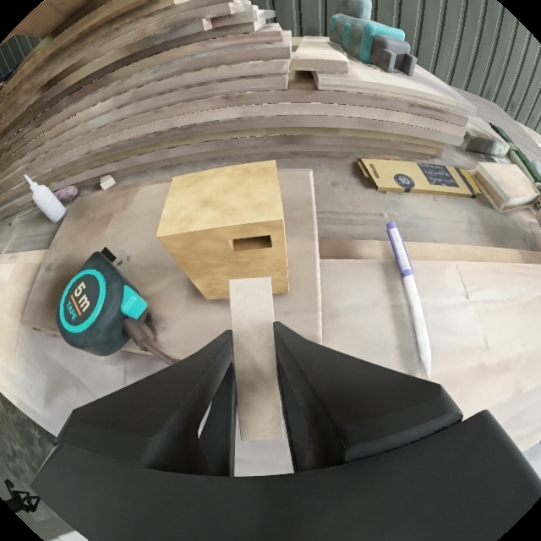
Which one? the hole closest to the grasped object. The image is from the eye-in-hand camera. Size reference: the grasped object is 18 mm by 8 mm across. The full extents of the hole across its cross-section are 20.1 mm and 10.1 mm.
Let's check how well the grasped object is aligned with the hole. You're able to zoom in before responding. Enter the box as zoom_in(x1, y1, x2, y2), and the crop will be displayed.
zoom_in(90, 180, 360, 450)
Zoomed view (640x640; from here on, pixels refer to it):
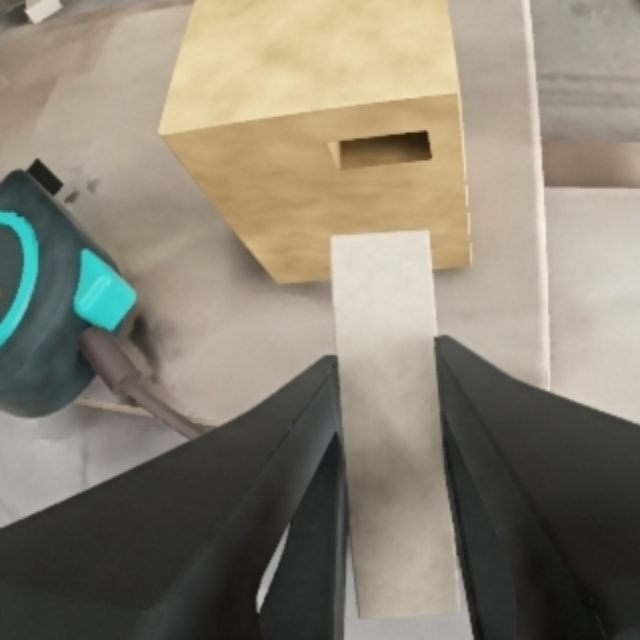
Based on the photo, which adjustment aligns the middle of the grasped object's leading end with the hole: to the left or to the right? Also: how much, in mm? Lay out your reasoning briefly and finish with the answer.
Leading end at (379, 237), hole at (381, 151)
Gap along the axis ≈ 19.7 mm
Pushed straight in, it lands at (377, 151)
Its miss has a component of 3.9 px to the left
Scale that way ≈ 4.9 px/mm
Offset = 3.9 / 4.9 = 0.8 mm
Answer: Right, 0.8 mm
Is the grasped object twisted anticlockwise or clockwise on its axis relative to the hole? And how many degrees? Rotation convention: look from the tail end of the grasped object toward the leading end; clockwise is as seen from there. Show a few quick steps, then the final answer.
Across its leading end, its midline runs from (331, 240) to (427, 234)
Matched to the hole, that would run from (332, 242) to (427, 232)
So it's rolled about 7° clockwise
Answer: Clockwise, 7°
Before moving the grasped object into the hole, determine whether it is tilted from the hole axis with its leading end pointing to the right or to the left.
Left
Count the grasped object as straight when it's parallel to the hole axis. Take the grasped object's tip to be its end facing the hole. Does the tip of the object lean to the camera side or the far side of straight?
It leans to the camera side, by 13°.
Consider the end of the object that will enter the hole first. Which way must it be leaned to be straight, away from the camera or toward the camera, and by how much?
Away from the camera, 13°
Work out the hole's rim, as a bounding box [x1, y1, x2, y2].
[327, 130, 432, 170]
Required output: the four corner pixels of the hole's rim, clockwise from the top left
(327, 142), (427, 130), (432, 159), (338, 170)
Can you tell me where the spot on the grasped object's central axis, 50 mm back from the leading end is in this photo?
(399, 509)
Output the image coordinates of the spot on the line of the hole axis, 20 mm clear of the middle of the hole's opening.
(383, 238)
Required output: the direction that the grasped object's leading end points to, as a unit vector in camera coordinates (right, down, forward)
[-0.08, -0.96, 0.28]
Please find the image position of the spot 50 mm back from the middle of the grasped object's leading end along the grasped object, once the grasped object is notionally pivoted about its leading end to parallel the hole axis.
(392, 517)
